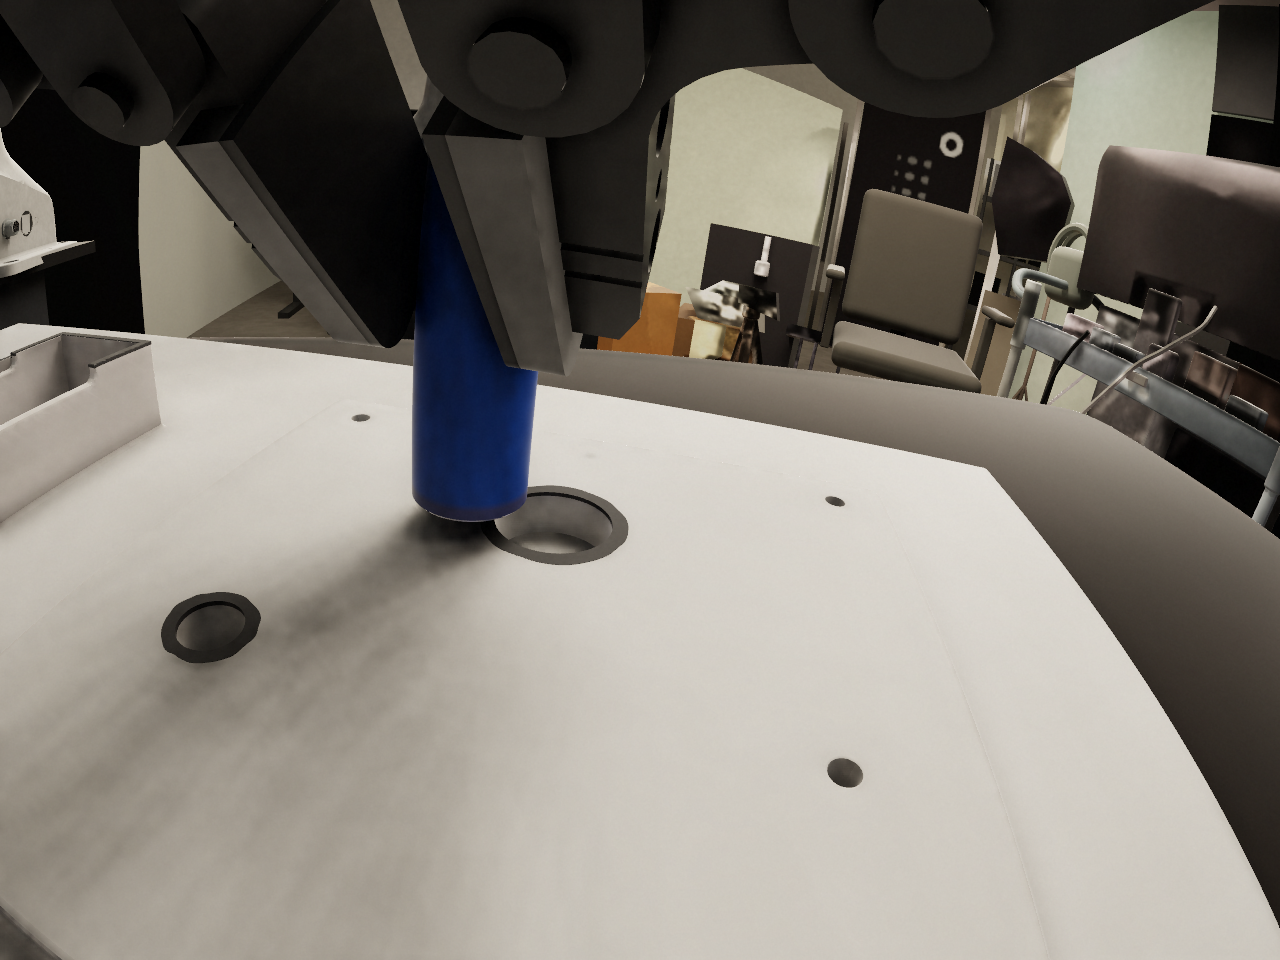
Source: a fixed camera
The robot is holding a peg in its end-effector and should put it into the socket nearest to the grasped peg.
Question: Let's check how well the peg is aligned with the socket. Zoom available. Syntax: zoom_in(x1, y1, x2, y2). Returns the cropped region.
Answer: zoom_in(260, 180, 680, 600)
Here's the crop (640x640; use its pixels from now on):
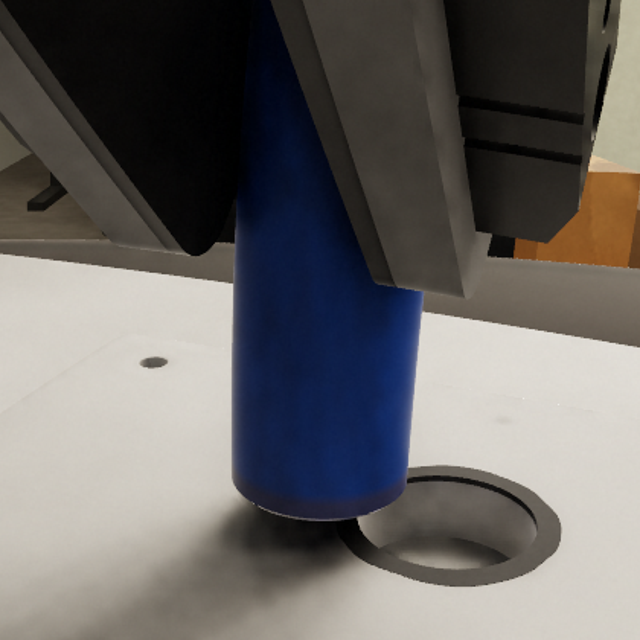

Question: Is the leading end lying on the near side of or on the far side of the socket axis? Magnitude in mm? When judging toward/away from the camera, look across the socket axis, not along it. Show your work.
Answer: Leading end at (319, 479), socket at (447, 518)
Gap along the axis ≈ 3.8 mm
Pushed straight in, it lands at (318, 514)
Its miss has a component of 2.3 px to the near side
Scale that way ≈ 5.46 px/mm
Offset = 2.3 / 5.46 = 0.4 mm
Final answer: near side, 0.4 mm

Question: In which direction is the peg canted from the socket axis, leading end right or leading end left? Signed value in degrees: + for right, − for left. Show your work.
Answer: Leading end at (319, 479)
20 mm back along its center line: (330, 266)
If it were straight, that would be at (325, 267)
The difference has a component of 4.0 px right
At about 11.85 px/mm, that's 4.0 / 11.85 = 0.3 mm
Its tail end leans asin(0.3 / 20) = 1° that way, so its leading end points left
Final answer: -1

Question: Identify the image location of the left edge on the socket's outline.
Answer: (356, 514)

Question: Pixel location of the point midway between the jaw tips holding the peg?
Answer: (311, 114)

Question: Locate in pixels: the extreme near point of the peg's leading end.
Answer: (311, 523)

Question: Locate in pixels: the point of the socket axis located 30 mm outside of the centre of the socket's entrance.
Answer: (477, 204)

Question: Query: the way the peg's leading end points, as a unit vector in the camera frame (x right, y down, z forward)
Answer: [-0.15, 0.89, 0.42]
